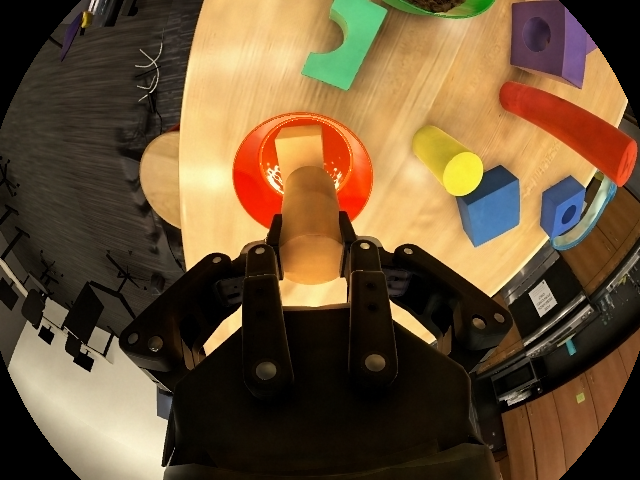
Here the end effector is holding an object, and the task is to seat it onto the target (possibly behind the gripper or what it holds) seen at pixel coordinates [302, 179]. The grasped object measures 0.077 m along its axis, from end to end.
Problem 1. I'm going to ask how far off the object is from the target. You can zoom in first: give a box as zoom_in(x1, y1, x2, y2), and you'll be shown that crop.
zoom_in(170, 70, 410, 310)
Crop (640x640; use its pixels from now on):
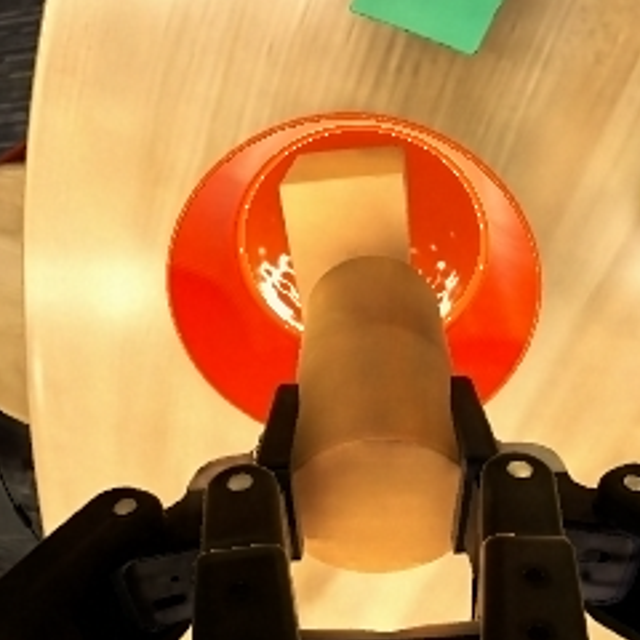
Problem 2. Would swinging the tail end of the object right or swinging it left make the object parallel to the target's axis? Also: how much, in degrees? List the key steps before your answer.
Leading end at (373, 315)
50 mm back along its center line: (378, 425)
If it were straight, that would be at (363, 425)
The difference has a component of 14.9 px right
At about 4.53 px/mm, that's 14.9 / 4.53 = 3.3 mm
Its tail end leans asin(3.3 / 50) = 4° that way, so its leading end points left
So: Left, 4 degrees
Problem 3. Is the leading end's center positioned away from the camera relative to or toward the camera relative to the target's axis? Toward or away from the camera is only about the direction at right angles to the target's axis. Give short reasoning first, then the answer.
Leading end at (373, 315), target at (354, 291)
Gap along the axis ≈ 23.7 mm
Pushed straight on, it lands at (376, 279)
Its miss has a component of 14.9 px toward the camera
Scale that way ≈ 2.77 px/mm
Offset = 14.9 / 2.77 = 5.4 mm
So: Toward
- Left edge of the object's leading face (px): (306, 309)
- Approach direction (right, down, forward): [0.01, -0.66, 0.75]
